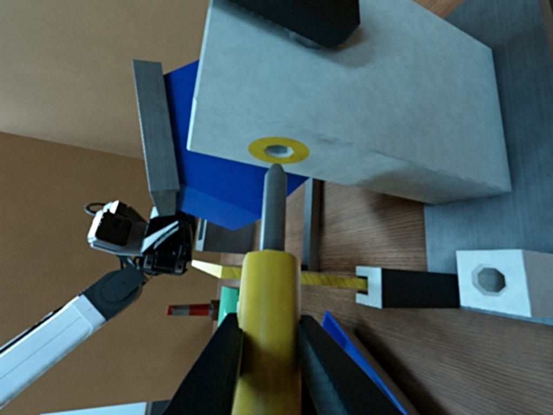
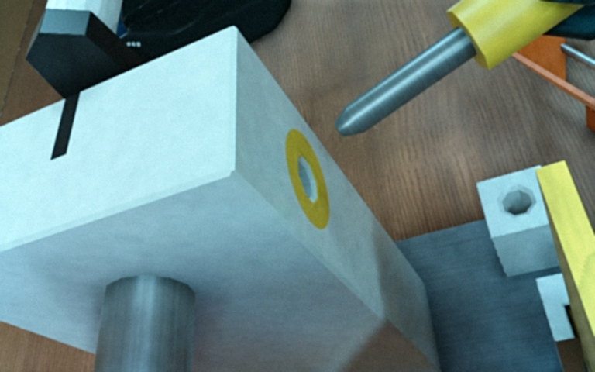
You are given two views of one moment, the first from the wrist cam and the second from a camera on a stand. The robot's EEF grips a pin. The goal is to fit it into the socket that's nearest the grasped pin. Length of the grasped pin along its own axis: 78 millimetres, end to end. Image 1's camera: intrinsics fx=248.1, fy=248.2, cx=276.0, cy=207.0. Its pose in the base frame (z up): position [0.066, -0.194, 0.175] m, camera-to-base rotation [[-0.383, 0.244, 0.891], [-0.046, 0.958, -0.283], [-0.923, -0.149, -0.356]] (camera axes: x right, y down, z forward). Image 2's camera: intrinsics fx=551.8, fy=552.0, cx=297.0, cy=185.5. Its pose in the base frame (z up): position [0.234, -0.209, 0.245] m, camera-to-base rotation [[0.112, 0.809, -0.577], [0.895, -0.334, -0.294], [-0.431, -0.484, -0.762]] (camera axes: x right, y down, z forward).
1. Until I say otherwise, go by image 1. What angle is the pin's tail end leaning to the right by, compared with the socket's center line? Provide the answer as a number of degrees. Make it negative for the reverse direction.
1
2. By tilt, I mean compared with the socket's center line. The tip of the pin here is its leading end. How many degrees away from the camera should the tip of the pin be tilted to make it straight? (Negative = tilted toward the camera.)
-18°
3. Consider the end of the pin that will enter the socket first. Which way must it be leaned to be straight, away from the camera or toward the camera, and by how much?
Toward the camera, 18°
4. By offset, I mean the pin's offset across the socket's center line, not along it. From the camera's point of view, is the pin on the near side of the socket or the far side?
The near side.
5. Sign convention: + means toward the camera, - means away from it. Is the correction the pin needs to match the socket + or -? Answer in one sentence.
The correction is -.
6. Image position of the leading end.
(276, 166)
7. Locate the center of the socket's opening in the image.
(278, 152)
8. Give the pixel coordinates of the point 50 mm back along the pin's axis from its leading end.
(269, 308)
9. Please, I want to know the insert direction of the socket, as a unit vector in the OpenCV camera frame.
[0.07, -0.97, 0.23]
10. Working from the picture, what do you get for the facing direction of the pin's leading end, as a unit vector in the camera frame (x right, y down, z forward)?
[0.04, -0.86, 0.51]
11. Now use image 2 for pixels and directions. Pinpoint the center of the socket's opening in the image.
(308, 178)
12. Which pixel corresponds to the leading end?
(338, 130)
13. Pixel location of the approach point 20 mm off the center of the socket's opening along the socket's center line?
(385, 154)
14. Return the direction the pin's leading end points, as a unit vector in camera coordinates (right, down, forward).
[-0.80, 0.55, 0.22]
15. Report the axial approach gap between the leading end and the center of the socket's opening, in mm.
10 mm
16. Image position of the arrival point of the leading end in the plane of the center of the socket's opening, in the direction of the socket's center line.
(300, 143)
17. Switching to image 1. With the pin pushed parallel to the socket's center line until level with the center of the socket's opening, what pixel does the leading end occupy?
(278, 141)
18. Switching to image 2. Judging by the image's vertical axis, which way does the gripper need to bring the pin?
Down
